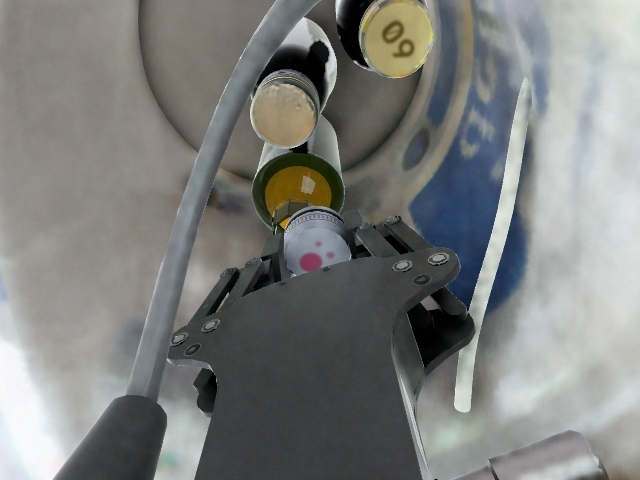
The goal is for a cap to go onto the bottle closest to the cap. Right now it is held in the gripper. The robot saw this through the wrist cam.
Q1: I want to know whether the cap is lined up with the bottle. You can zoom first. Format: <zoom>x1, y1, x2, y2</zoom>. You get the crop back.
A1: <zoom>250, 140, 400, 290</zoom>
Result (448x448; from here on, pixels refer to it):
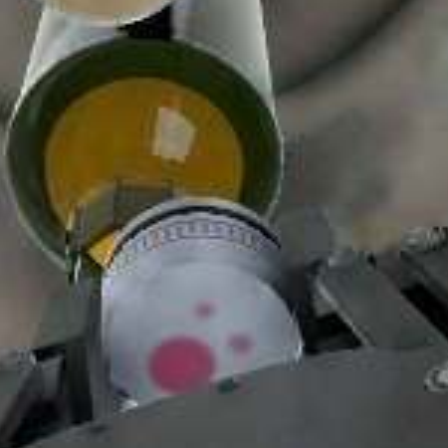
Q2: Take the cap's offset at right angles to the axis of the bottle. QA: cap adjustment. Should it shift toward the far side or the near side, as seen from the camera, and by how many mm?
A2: Far side, 3.8 mm
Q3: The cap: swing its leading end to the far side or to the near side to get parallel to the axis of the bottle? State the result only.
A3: near side
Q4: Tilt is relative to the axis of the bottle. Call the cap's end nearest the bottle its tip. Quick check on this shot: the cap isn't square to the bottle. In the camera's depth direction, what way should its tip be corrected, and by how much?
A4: Toward the camera, 5°
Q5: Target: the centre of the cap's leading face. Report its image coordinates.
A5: (198, 283)
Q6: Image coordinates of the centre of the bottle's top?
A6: (137, 285)
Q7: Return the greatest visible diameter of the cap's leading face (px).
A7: 191 px
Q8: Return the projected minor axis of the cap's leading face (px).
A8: 166 px
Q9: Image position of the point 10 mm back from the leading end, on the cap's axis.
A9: (200, 316)
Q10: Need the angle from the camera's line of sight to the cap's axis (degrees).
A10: 29°
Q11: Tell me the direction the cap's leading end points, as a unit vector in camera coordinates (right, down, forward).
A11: [-0.04, -0.49, 0.87]
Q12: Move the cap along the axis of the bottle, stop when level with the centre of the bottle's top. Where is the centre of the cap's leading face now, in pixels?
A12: (198, 268)
